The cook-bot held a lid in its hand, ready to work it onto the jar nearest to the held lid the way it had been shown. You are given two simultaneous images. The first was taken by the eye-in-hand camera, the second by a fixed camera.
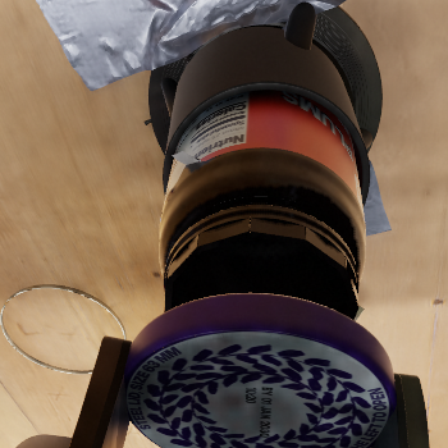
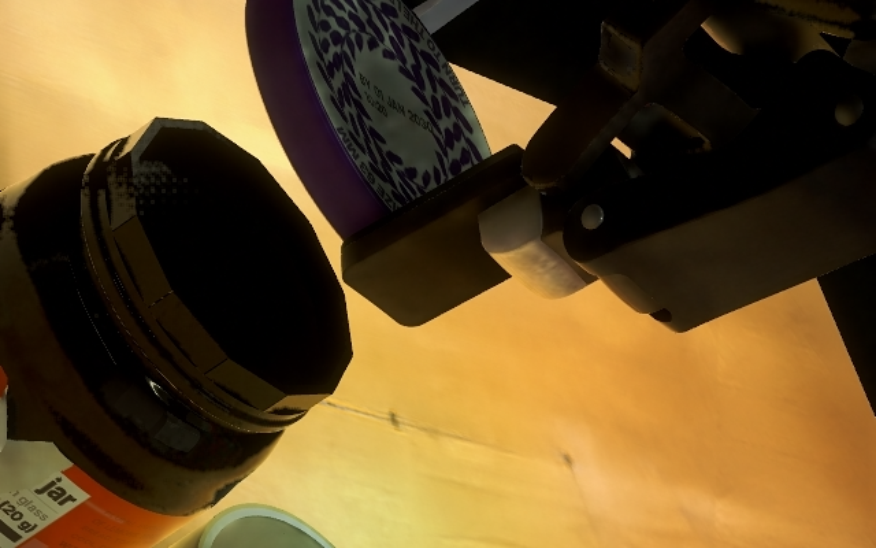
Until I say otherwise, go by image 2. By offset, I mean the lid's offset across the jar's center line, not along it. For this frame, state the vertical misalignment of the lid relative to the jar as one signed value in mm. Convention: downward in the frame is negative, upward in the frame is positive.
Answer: +6.7 mm
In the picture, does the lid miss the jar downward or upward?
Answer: It misses upward in the picture.
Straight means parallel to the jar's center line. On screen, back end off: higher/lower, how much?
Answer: Lower, 5°
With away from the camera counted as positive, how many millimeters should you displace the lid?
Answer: 7.4 mm
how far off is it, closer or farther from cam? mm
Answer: closer, 7.4 mm
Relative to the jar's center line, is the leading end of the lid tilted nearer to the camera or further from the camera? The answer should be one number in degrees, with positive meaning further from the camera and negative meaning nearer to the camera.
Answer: -3
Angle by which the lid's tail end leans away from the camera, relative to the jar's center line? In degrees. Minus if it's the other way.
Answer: 3
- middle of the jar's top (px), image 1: [260, 312]
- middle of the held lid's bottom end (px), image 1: [259, 381]
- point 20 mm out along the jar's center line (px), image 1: [259, 360]
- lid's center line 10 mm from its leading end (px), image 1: [257, 415]
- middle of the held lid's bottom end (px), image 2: [355, 132]
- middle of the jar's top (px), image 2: [243, 254]
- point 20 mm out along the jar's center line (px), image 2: [325, 198]
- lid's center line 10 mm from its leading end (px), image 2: [401, 106]
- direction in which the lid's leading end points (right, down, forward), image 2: [-0.82, 0.43, 0.37]
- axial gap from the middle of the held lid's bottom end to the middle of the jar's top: 35.8 mm
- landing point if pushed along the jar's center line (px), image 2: [207, 234]
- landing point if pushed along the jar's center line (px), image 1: [262, 287]
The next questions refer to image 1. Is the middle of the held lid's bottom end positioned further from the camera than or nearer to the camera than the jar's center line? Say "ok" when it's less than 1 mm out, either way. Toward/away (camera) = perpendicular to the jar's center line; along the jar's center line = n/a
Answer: nearer
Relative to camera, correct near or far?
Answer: Far
